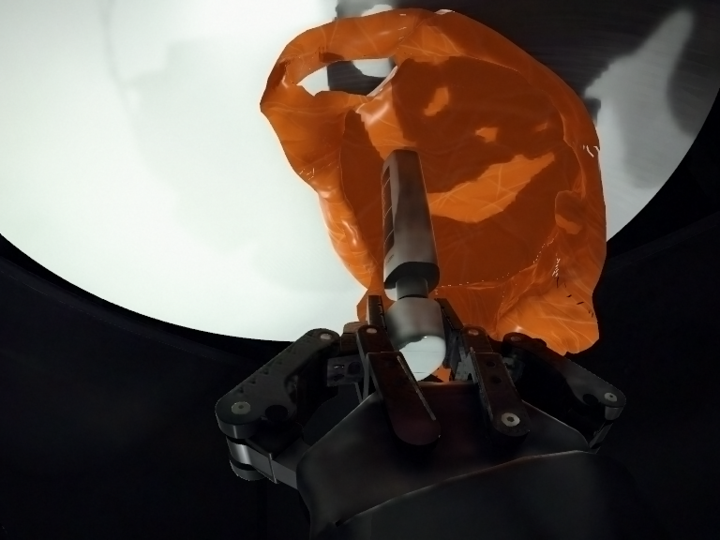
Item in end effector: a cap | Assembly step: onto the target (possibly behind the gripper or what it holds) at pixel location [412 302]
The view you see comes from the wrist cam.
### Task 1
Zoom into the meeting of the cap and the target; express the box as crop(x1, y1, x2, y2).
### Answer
crop(350, 260, 500, 410)
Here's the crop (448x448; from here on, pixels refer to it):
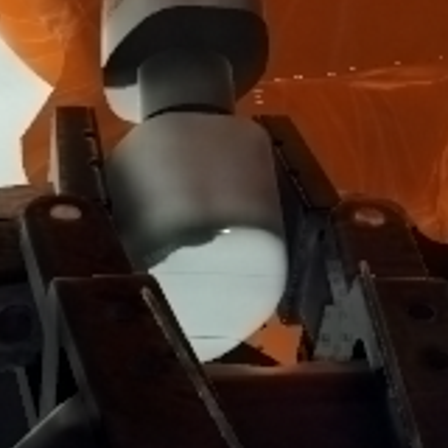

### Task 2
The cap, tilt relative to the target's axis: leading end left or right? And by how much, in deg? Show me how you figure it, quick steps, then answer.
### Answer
Leading end at (177,198)
20 mm back along its center line: (187,301)
If it were straight, that would be at (183,312)
The difference has a component of 4.7 px right
At about 6.26 px/mm, that's 4.7 / 6.26 = 0.8 mm
Its tail end leans asin(0.8 / 20) = 2° that way, so its leading end points left
So: Left, 2°

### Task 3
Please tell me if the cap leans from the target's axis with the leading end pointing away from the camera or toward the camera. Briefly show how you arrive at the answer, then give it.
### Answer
If it were straight, the cap would be seen about 68° from end-on
It's seen about 55° from end-on
Its tail end leans 68 - 55 = 13° toward the camera, so its leading end points away from the camera
So: Away

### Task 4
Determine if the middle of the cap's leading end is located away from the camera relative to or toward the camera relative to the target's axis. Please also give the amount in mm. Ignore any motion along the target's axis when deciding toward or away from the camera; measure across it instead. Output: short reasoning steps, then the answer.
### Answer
Leading end at (177,198), target at (188,126)
Gap along the axis ≈ 17.4 mm
Pushed straight on, it lands at (172,107)
Its miss has a component of 19.8 px toward the camera
Scale that way ≈ 2.45 px/mm
Offset = 19.8 / 2.45 = 8.1 mm
So: Toward, 8.1 mm

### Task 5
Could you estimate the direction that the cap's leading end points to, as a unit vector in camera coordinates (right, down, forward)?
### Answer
[0.02, -0.70, 0.71]
